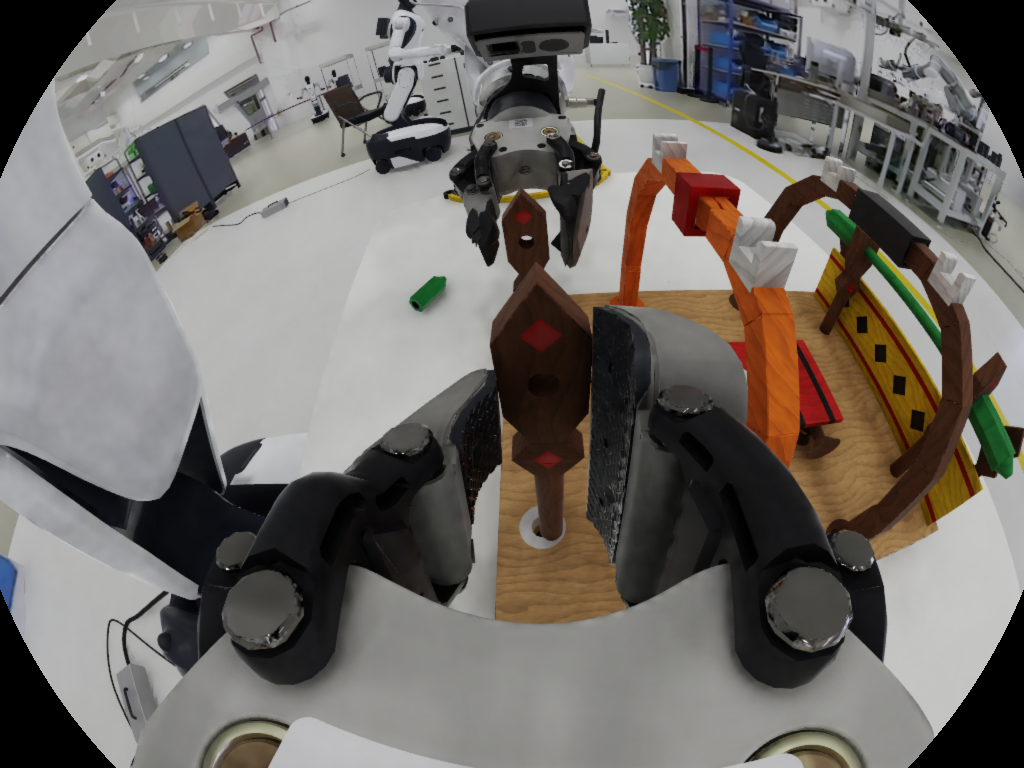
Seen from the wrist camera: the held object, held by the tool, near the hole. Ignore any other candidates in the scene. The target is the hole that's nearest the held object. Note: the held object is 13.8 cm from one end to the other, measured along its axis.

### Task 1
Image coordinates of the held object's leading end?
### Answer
(551, 533)
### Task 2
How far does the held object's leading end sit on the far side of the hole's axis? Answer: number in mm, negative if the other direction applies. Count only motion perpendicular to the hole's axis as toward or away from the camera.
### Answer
-6.3
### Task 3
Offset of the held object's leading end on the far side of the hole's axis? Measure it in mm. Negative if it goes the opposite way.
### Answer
-6.3
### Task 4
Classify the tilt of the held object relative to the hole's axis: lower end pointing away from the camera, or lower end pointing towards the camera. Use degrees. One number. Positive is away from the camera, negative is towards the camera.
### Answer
-6
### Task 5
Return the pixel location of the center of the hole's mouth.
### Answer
(542, 526)
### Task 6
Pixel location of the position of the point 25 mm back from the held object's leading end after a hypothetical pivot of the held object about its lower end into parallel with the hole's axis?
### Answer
(549, 517)
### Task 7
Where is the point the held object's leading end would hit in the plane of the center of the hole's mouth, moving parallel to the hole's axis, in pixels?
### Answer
(552, 536)
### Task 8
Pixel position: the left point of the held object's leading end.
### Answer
(542, 534)
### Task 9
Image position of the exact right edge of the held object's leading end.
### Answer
(561, 531)
